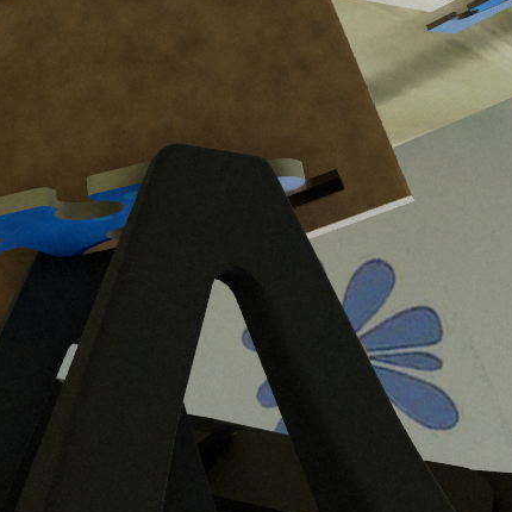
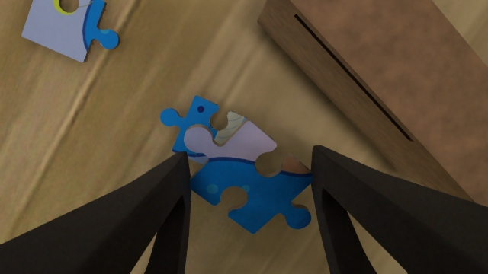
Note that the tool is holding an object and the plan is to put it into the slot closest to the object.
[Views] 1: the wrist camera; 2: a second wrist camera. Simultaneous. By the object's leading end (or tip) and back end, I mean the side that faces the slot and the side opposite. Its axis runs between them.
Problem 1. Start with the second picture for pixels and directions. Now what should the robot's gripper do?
Tilt the object's back end 10° toward the camera, pivoting on its leading end. Twist it 8° counterclockwise, as seen from its back end. Then guide it straight in.
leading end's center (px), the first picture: (154, 231)
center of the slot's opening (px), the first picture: (197, 231)
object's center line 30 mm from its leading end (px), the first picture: (65, 191)
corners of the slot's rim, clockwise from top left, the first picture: (58, 272), (336, 168), (344, 189), (64, 292)
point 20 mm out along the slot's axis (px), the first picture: (168, 231)
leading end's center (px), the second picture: (283, 148)
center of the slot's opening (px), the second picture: (355, 80)
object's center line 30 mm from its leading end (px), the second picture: (221, 208)
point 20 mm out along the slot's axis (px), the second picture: (308, 126)
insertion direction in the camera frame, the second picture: [0.71, -0.70, -0.10]
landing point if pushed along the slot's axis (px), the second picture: (354, 79)
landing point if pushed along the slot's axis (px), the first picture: (200, 231)
